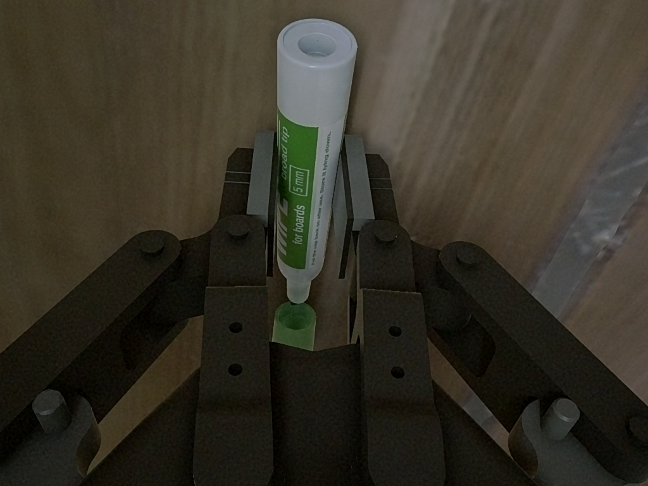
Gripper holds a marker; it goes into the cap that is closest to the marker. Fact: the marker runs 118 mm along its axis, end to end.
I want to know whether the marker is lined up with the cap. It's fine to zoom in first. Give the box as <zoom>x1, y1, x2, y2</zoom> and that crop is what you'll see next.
<zoom>240, 220, 380, 360</zoom>
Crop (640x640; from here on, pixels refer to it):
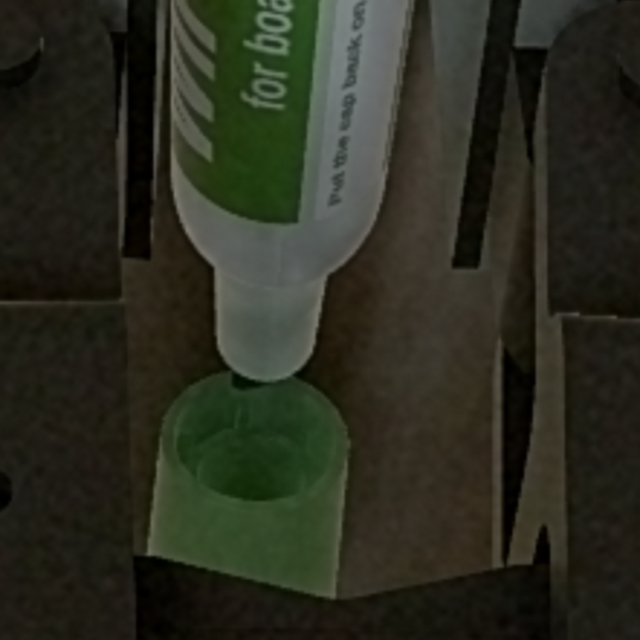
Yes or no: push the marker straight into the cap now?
No. Swing the marker's back end 12° away from the camera, pivoting on its leading end. Shift the marker 5 mm towards the camera. Then guide it straight in.
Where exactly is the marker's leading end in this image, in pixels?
(251, 383)
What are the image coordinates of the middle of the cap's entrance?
(255, 437)
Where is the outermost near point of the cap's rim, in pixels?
(249, 500)
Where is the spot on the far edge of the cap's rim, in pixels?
(261, 377)
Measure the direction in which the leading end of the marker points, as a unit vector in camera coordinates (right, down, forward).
[-0.08, 0.59, 0.80]
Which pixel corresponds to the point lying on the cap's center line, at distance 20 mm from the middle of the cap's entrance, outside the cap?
(272, 269)
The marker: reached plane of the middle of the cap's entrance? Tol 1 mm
Yes
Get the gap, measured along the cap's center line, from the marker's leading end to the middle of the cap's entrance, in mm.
1 mm
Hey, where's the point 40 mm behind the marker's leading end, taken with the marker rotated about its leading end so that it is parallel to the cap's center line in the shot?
(287, 23)
